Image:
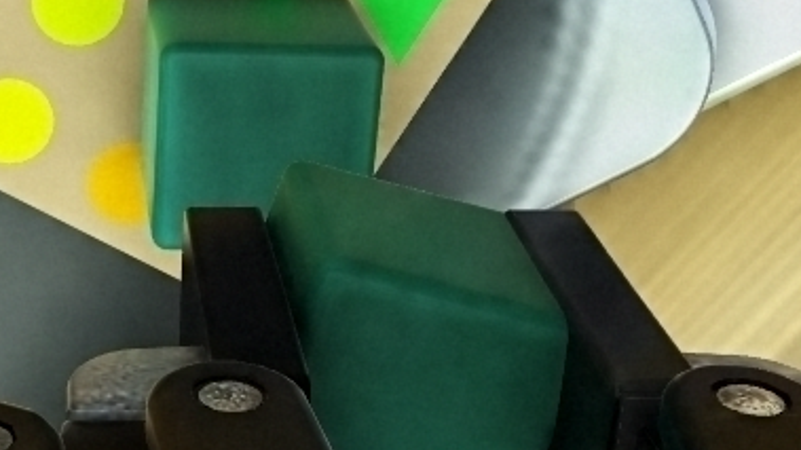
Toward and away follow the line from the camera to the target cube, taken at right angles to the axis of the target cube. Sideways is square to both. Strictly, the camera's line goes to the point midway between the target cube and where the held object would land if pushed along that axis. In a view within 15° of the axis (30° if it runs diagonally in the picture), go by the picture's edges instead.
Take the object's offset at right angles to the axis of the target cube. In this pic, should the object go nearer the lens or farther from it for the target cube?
Nearer
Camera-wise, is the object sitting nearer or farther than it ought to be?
farther
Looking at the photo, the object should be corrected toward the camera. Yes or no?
Yes
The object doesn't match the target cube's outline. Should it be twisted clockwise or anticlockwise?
anticlockwise
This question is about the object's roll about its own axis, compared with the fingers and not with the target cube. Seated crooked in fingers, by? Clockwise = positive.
+15°
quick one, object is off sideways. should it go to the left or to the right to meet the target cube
to the left
